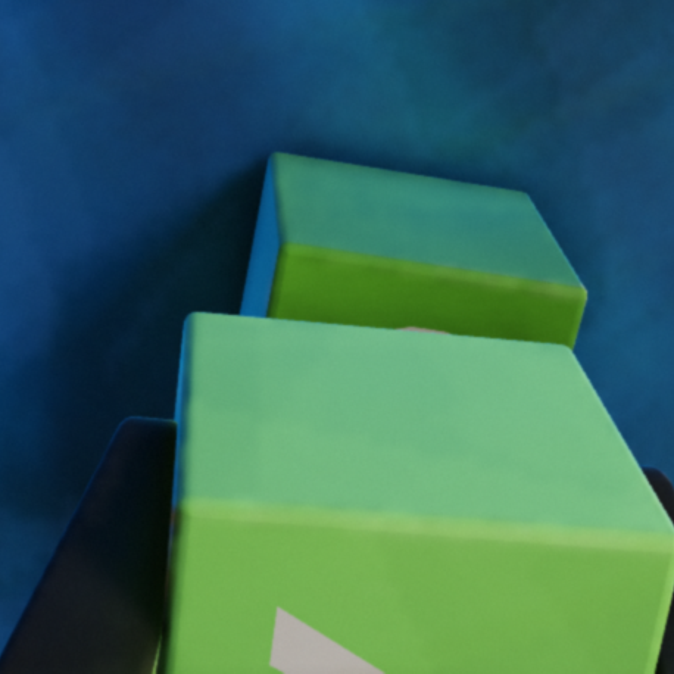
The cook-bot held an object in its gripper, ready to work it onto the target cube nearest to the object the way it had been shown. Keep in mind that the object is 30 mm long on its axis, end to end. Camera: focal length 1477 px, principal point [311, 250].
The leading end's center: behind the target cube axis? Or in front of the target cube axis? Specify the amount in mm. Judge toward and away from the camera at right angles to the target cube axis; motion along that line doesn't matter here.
In front, 6.3 mm
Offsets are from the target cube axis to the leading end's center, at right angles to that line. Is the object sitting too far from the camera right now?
No
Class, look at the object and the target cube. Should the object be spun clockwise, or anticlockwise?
clockwise
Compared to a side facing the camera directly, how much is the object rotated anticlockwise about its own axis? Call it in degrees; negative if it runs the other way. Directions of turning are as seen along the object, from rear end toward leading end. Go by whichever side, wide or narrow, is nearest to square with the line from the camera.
-17
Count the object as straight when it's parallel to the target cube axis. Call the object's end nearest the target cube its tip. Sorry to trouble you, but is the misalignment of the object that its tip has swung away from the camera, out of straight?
Yes
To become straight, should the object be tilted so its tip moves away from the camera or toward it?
It should be tilted so its tip moves toward the camera.
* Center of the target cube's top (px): [405, 410]
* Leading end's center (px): [355, 498]
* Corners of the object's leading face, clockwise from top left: [185, 307], [572, 342], [508, 670], [151, 646]
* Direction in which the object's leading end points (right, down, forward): [-0.06, -0.33, 0.94]
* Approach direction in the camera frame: [-0.06, -0.36, 0.93]
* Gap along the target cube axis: 24.8 mm
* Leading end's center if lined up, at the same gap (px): [441, 550]
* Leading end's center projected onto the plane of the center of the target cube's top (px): [333, 364]
